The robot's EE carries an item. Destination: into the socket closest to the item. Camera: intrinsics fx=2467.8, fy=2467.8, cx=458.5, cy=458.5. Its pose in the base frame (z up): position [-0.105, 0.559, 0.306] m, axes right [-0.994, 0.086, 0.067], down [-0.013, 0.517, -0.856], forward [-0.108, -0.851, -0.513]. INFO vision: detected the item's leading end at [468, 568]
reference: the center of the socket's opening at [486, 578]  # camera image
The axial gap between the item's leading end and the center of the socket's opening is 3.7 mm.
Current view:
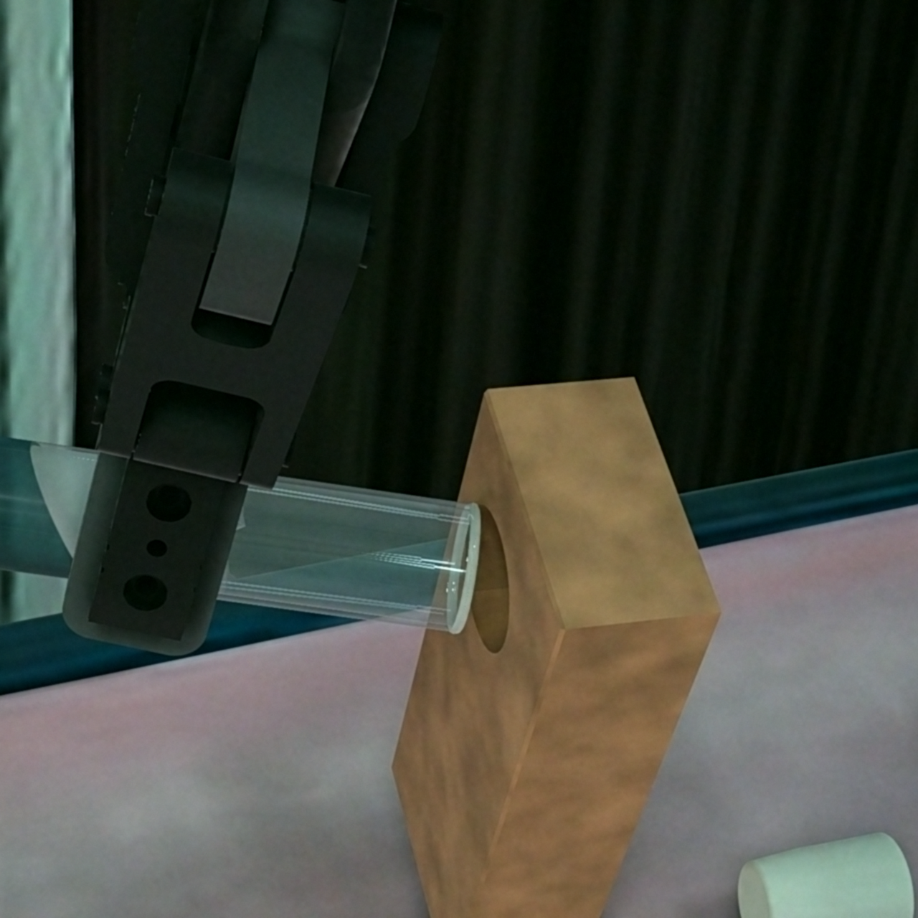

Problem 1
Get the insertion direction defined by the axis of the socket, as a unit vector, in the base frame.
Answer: [-0.98, -0.19, 0.00]
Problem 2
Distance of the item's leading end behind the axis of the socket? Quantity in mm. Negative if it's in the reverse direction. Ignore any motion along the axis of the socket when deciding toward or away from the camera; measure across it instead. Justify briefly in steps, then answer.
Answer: Leading end at [468, 568], socket at [486, 578]
Gap along the axis ≈ 3.7 mm
Pushed straight in, it lands at [490, 566]
Its miss has a component of 5.3 px toward the viewer
Scale that way ≈ 1.75 px/mm
Offset = 5.3 / 1.75 = 3.0 mm
Final answer: -3.0
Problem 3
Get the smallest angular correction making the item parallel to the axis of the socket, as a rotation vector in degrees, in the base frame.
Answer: [-1, 7, 14]
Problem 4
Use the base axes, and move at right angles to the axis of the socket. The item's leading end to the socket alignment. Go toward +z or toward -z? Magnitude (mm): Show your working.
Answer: Move toward the bottom of the picture ≈ 1.9 mm, along [-0.11, 0.56, -0.82]
Move away from the viewer ≈ 3.0 mm, along [0.16, -0.80, -0.57]
z: 1.9 × -0.82 + 3.0 × -0.57 = -3.3 mm
Final answer: -z, 3.3 mm
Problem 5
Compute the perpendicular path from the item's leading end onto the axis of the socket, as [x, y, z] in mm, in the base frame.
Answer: [0.3, -1.4, -3.3]
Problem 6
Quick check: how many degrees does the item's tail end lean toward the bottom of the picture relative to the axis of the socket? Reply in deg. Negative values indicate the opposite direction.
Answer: -14
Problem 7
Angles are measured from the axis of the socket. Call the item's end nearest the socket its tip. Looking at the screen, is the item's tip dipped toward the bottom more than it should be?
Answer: Yes
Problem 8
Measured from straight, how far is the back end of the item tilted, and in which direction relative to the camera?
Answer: 8°, away from the camera
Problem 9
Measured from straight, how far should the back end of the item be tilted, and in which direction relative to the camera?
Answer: 8°, toward the camera
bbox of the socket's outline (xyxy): [465, 503, 509, 653]
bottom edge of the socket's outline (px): [494, 653]
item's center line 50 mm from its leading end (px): [151, 524]
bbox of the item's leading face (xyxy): [456, 502, 481, 634]
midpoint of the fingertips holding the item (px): [147, 547]
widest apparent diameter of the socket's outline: 150 px
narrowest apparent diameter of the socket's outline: 41 px
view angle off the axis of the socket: 74 deg
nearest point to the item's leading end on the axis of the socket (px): [464, 580]
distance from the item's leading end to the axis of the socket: 3.6 mm
